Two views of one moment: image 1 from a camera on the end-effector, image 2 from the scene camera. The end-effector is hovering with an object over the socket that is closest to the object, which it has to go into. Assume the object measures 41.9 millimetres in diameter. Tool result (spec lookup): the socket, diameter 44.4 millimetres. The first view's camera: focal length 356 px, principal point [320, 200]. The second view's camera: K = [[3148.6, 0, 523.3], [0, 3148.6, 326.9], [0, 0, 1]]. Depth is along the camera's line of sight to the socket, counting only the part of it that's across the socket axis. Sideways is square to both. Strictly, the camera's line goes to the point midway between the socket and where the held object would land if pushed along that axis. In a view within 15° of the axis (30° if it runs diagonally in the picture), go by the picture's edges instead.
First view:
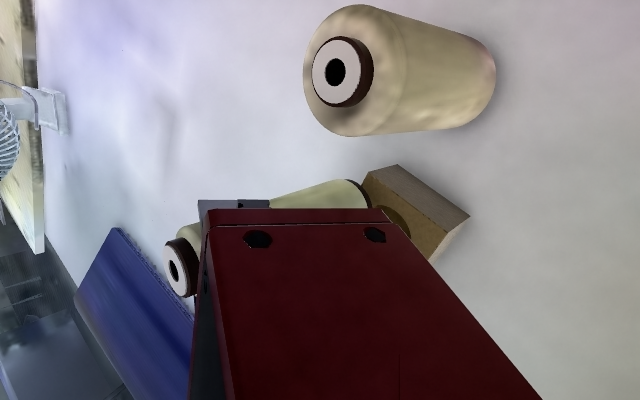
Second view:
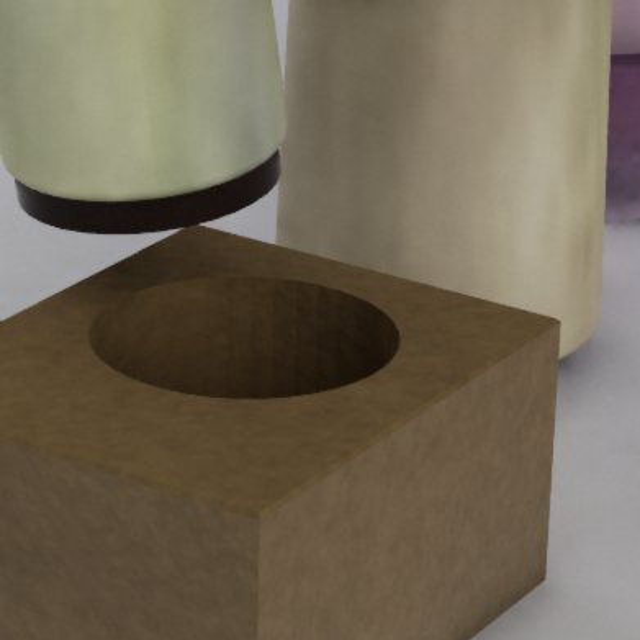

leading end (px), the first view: [349, 207]
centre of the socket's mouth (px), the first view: [381, 236]
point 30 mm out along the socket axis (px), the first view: [357, 249]
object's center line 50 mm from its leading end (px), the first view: [292, 228]
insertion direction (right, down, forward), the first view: [0.63, -0.20, 0.75]
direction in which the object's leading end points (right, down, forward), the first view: [0.72, -0.22, 0.66]
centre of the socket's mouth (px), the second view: [245, 334]
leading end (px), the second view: [149, 181]
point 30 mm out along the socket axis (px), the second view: [248, 137]
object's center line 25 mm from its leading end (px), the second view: [129, 21]
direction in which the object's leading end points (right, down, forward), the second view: [0.06, 0.90, 0.43]
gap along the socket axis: 14.8 mm
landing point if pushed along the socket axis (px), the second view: [149, 274]
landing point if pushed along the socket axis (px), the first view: [361, 203]

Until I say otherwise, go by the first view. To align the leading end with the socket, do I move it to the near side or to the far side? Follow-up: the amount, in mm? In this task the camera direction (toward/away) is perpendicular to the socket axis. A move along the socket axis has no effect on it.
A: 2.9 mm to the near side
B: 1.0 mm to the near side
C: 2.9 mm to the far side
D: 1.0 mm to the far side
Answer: A

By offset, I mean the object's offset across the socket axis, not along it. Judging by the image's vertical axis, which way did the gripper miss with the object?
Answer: Up

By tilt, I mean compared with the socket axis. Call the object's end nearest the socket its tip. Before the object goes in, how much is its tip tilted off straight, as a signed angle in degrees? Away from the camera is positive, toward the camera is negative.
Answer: -7°

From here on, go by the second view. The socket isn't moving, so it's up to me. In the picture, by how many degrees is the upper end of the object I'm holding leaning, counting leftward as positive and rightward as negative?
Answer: 7°

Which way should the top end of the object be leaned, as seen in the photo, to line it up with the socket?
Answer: Right

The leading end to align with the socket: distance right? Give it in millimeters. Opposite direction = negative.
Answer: 14.0

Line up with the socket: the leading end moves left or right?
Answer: right

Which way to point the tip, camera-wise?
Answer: Toward the camera.

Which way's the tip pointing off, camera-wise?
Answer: Away from the camera.
